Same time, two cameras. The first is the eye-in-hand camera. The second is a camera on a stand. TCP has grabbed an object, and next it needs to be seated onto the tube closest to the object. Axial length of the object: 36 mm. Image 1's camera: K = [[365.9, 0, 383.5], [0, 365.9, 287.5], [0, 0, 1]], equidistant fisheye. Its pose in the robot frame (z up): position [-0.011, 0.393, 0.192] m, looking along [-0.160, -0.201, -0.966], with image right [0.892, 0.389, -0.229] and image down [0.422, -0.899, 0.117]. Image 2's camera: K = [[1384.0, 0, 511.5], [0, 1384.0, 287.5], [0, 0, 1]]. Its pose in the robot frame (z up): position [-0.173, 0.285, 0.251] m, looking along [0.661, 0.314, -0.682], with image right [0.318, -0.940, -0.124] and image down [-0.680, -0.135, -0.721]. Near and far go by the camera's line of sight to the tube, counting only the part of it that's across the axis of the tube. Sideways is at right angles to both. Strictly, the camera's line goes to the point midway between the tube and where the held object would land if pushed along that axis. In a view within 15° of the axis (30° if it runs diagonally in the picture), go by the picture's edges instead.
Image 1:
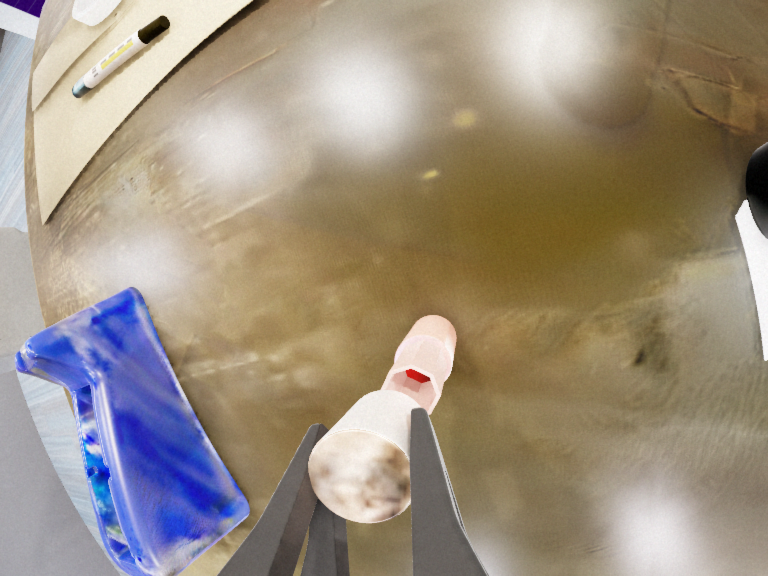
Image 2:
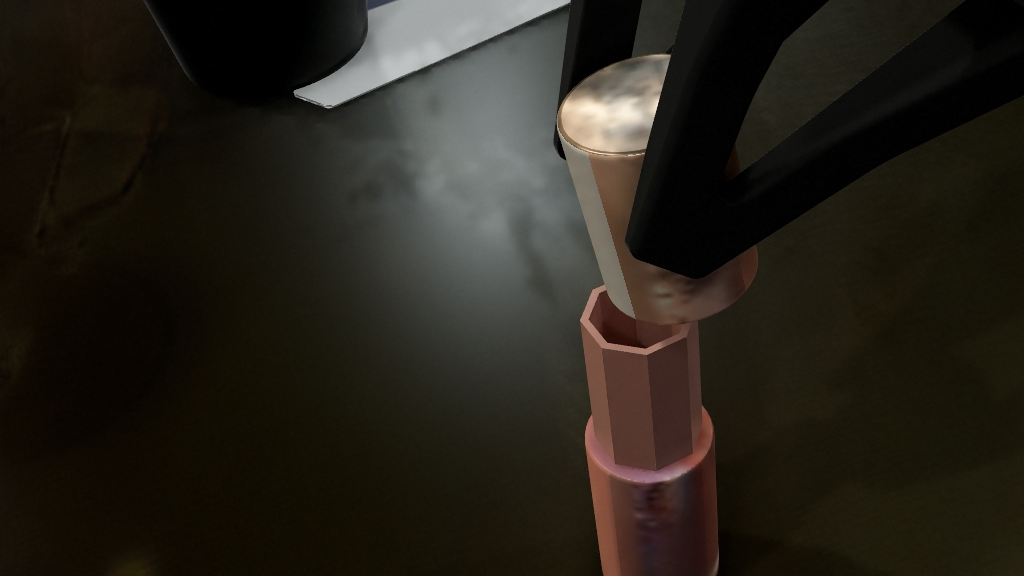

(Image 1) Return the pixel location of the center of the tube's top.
[410, 392]
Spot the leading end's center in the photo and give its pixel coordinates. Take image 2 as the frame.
[681, 272]
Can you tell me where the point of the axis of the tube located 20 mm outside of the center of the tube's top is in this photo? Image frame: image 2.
[630, 228]
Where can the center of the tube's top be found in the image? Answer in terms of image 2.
[638, 312]
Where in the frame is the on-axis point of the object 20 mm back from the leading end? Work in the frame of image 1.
[374, 453]
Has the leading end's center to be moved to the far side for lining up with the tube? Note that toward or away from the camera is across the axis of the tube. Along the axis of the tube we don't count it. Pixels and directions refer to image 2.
Yes
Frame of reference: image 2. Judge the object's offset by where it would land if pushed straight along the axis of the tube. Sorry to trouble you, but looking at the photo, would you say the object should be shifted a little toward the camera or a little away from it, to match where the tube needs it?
away
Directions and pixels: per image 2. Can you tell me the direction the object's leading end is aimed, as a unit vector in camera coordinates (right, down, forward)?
[0.26, 0.72, 0.65]
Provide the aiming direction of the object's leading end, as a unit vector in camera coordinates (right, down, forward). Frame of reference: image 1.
[0.19, 0.02, 0.98]
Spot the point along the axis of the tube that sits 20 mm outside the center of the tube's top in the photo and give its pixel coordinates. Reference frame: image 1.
[399, 419]
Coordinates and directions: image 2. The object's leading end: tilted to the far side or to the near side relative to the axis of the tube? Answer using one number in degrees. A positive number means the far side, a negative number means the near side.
-1
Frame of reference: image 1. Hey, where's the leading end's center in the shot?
[388, 427]
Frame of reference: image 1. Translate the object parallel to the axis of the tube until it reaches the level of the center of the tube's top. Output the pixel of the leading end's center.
[396, 410]
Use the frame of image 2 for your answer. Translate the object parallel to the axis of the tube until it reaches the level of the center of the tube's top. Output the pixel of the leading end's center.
[684, 325]
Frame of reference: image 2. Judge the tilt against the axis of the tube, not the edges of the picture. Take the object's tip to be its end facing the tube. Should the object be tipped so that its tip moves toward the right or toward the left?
Its tip should move toward the left.
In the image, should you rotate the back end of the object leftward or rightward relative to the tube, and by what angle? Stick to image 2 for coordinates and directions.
Rightward, 8°
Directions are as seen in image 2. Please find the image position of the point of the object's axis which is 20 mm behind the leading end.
[658, 180]
